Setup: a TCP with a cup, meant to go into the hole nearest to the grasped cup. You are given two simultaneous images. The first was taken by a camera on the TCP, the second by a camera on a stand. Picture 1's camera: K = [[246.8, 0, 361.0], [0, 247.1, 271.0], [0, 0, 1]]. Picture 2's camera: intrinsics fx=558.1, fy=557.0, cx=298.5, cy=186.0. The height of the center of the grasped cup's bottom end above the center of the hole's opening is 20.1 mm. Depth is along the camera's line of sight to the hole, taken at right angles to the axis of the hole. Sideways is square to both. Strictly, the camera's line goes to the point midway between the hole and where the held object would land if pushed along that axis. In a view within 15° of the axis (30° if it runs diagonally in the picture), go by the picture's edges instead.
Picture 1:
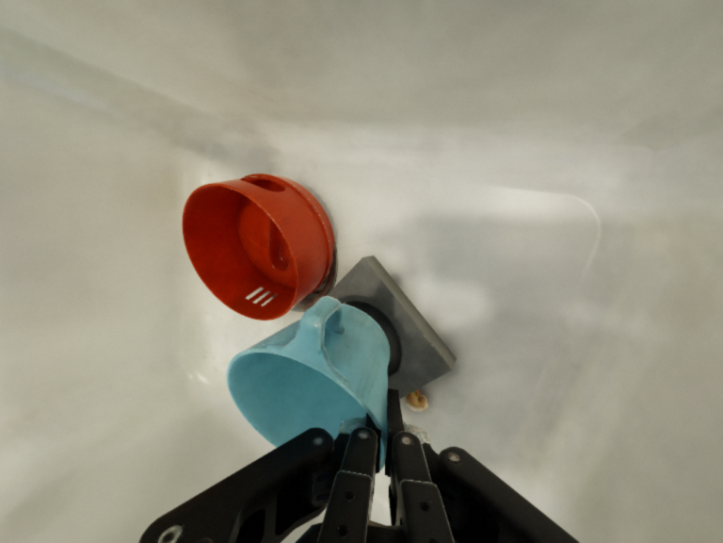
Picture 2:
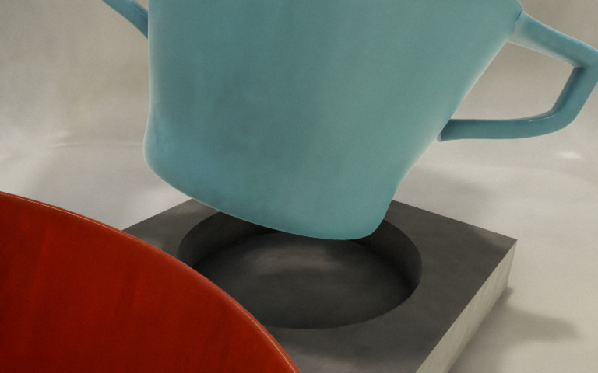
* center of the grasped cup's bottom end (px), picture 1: [347, 339]
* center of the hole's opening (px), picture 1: [360, 344]
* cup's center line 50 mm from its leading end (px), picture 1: [313, 395]
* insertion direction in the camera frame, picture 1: [0.49, -0.13, 0.86]
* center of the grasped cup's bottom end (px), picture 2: [260, 192]
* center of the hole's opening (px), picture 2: [299, 251]
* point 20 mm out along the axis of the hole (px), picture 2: [302, 191]
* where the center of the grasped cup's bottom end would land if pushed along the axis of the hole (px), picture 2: [259, 253]
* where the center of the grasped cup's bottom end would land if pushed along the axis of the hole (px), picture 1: [360, 330]

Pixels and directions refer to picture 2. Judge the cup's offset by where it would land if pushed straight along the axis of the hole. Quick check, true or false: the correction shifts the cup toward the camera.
False

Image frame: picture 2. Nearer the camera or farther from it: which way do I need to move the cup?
Farther from it.

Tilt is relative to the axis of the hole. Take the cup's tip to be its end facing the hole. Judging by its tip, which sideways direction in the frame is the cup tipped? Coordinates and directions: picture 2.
Left

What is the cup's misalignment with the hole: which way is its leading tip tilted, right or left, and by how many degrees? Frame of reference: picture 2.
Left, 17 degrees

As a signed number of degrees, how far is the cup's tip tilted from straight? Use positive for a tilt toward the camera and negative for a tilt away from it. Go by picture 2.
+11°

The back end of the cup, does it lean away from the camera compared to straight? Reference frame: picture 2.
Yes

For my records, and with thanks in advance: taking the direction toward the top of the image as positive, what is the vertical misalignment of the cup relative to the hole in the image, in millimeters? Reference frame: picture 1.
+9.0 mm
